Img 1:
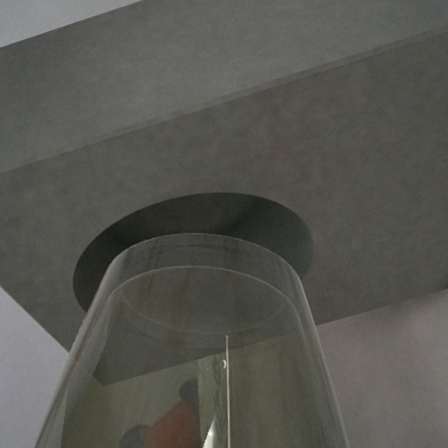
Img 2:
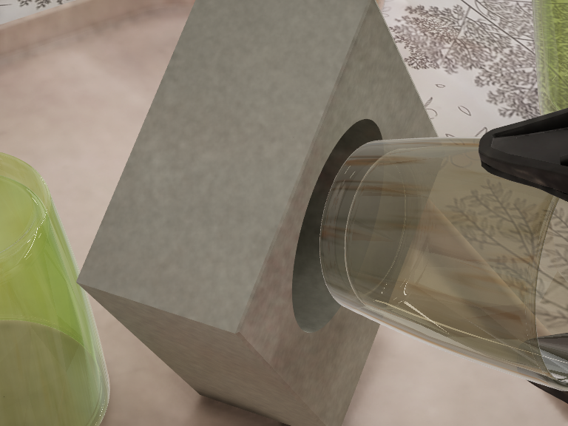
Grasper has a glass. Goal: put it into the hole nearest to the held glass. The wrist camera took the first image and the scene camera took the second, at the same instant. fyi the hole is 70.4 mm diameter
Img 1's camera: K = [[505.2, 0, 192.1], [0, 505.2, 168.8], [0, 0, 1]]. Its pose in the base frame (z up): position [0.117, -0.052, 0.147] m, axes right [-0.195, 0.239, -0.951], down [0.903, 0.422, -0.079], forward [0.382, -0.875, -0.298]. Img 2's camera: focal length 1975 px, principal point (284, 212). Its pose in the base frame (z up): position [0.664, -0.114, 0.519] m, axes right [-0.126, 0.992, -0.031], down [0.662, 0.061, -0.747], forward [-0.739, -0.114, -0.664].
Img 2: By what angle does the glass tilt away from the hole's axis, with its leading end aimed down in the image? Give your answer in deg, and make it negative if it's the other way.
5
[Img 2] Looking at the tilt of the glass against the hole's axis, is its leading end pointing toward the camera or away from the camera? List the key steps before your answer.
If it were straight, the glass would be seen about 72° from end-on
It's seen about 60° from end-on
Its rear end leans 72 - 60 = 12° toward the camera, so its leading end points away from the camera
=> Away
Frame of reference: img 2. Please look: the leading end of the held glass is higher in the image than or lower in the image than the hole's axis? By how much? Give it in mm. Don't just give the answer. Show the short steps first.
Leading end at (364, 224), hole at (339, 226)
Gap along the axis ≈ 7.0 mm
Pushed straight in, it lands at (344, 218)
Its miss has a component of 8.6 px up in the image
Scale that way ≈ 3.14 px/mm
Offset = 8.6 / 3.14 = 2.7 mm
=> Higher, 2.7 mm
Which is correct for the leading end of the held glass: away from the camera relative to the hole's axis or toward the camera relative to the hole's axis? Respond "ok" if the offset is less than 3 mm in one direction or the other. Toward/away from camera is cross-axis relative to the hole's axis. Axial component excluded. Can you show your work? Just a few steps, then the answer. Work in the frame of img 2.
Img 2: leading end at (364, 224), hole at (339, 226)
Img 1: leading end at (202, 289), hole at (196, 276)
Let g be the gap along the axis, d the offset away from img 2's camera, and s the offset downward in img 2
s ≈ -2.7 mm
In img 2 it looks 7.3 mm out along the axis: 0.95 g + 0.32 d = 7.3
In img 1 it looks 1.0 mm across the axis (right is positive): 0.92 d + 0.39 s = 1.0
Solving: g = 6.9 mm, d = 2.2 mm
=> ok
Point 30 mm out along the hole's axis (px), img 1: (217, 376)
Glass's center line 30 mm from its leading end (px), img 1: (195, 401)
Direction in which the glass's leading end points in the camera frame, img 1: [0.07, -0.72, 0.69]
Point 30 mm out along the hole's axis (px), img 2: (427, 252)
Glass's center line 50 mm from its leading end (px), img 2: (504, 250)
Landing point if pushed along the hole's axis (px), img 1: (198, 269)
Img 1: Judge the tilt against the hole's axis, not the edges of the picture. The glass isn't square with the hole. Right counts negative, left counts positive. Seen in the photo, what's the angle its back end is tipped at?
14°
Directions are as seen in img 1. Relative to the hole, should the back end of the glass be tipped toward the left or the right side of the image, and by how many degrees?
Toward the right side, 14 degrees
